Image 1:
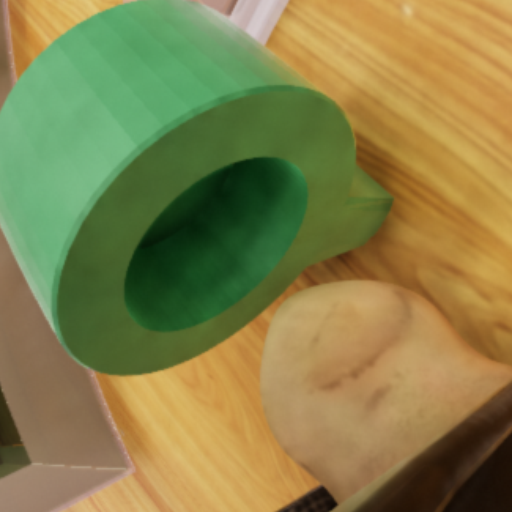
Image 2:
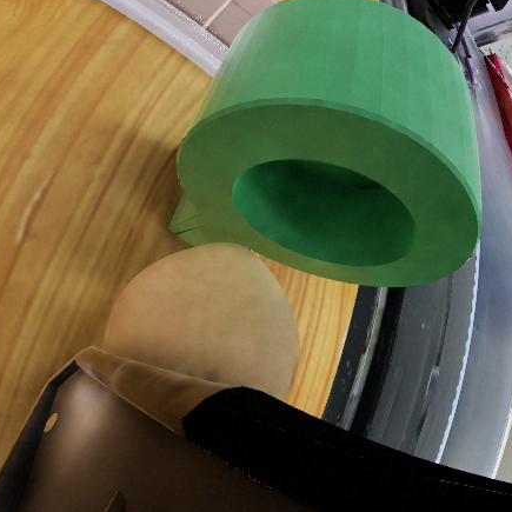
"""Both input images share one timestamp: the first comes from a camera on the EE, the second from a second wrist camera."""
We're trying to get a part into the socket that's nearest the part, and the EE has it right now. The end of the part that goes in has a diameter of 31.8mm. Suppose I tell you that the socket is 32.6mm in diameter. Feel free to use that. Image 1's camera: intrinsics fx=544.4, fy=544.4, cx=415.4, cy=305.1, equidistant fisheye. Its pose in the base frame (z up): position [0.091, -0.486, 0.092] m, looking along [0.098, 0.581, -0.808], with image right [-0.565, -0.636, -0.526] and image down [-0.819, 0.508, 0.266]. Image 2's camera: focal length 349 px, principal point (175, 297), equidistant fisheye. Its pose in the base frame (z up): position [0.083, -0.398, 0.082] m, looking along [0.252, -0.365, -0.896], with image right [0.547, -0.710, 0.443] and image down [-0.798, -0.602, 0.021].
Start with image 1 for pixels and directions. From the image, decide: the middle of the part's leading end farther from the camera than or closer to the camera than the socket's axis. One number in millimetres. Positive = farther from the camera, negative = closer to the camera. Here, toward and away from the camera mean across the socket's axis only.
13
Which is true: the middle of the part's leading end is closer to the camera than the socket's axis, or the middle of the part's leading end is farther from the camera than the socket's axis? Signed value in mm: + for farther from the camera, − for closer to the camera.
13
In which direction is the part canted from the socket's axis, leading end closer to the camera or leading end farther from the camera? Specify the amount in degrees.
0°
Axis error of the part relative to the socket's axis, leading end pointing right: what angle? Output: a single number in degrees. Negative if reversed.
-1
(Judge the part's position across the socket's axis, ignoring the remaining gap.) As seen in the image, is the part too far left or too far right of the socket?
Too far right
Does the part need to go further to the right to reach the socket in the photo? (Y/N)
N
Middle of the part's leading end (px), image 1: (286, 304)
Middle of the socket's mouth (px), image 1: (221, 250)
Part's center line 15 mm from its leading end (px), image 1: (349, 369)
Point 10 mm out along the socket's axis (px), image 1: (262, 297)
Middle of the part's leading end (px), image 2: (239, 247)
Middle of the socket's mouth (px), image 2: (322, 222)
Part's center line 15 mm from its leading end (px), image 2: (209, 328)
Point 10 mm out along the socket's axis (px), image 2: (308, 275)
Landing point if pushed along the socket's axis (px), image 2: (252, 209)
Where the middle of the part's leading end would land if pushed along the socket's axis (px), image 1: (257, 272)
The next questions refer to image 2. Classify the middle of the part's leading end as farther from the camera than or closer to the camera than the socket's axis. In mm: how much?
4 mm farther
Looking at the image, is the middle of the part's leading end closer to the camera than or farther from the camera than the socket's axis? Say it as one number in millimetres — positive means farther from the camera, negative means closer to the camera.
4
